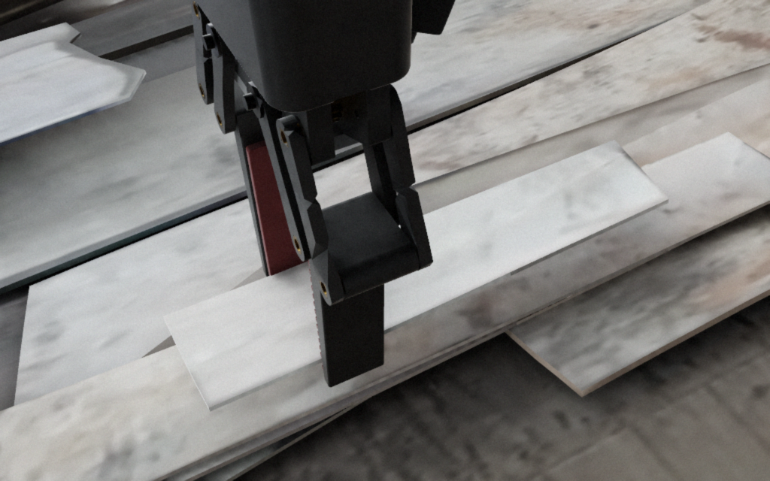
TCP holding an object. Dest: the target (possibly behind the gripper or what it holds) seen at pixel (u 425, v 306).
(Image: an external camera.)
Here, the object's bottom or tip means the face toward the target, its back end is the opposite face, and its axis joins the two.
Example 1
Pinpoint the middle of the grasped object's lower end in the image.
[443, 256]
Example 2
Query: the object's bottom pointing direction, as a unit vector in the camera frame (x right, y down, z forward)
[0.11, 0.75, 0.65]
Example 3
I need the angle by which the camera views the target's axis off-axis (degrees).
44°
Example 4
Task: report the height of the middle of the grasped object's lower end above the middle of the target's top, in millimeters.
22.2 mm
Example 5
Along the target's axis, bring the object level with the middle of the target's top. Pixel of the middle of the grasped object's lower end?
[448, 293]
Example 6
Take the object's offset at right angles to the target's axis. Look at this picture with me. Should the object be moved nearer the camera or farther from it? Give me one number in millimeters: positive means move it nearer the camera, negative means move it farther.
+5.6 mm
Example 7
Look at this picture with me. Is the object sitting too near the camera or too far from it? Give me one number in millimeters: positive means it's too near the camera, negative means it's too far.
-5.6 mm
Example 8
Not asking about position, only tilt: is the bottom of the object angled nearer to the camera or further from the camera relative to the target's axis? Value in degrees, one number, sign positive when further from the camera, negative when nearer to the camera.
-1
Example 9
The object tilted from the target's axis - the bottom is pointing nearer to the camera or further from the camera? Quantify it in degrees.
nearer, 1°
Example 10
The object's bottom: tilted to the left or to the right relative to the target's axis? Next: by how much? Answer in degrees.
left, 1°
